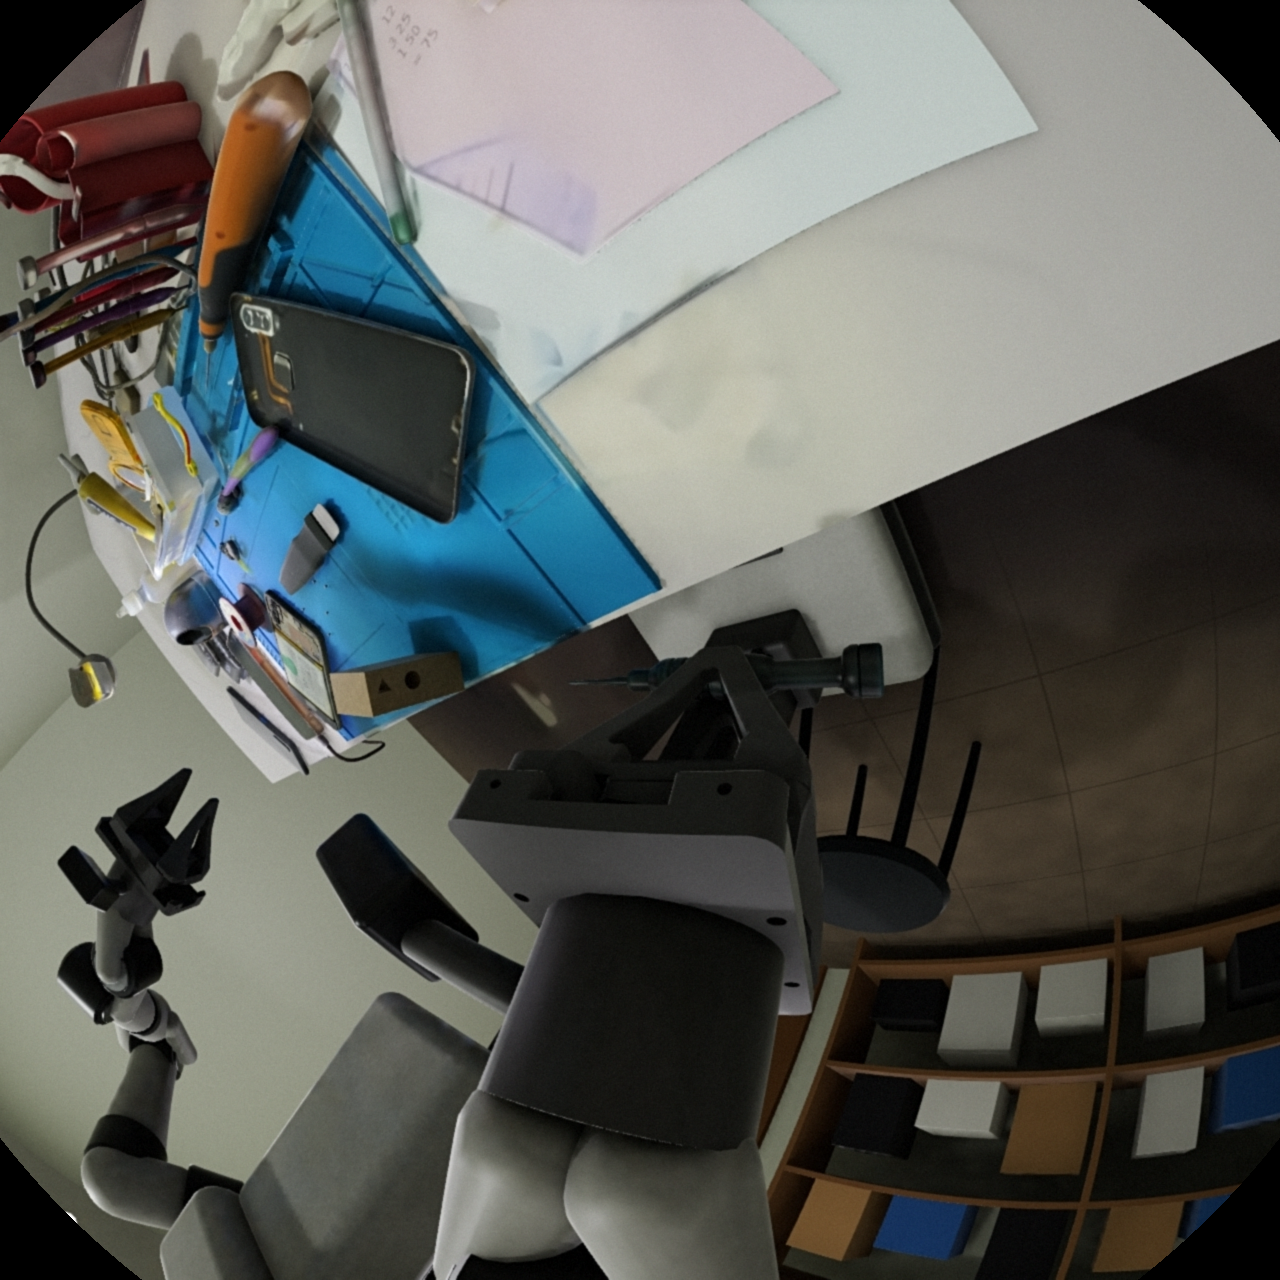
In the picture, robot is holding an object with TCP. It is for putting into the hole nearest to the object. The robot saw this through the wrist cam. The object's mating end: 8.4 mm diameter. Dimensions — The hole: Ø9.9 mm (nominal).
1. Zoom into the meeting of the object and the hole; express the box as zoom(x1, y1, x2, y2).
zoom(380, 510, 680, 810)
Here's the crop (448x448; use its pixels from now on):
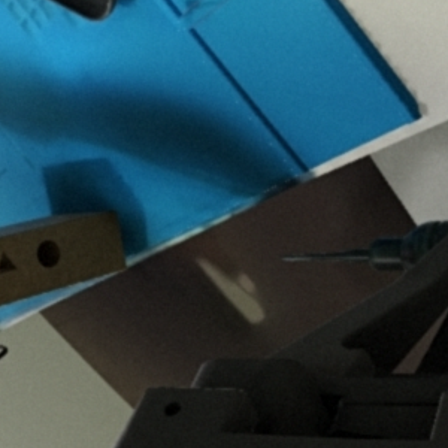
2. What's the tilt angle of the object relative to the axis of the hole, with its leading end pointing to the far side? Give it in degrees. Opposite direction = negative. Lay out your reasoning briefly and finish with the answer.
If it were straight, the object would be seen about 48° from end-on
It's seen about 58° from end-on
Its tail end leans 58 - 48 = 10° to the far side, so its leading end points to the near side
Answer: -10
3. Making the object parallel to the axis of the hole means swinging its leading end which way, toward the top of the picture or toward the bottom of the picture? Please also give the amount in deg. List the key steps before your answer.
Leading end at [279, 258]
30 mm back along its center line: [384, 255]
If it were straight, that would be at [372, 256]
The difference has a component of 0.9 px toward the top of the picture
At about 4.15 px/mm, that's 0.9 / 4.15 = 0.2 mm
Its tail end leans asin(0.2 / 30) = 0° that way
Answer: 0 degrees
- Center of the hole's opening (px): [48, 253]
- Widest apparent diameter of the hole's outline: 28 px
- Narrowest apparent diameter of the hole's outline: 23 px
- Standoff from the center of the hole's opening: 113.3 mm
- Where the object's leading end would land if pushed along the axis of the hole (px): [48, 260]
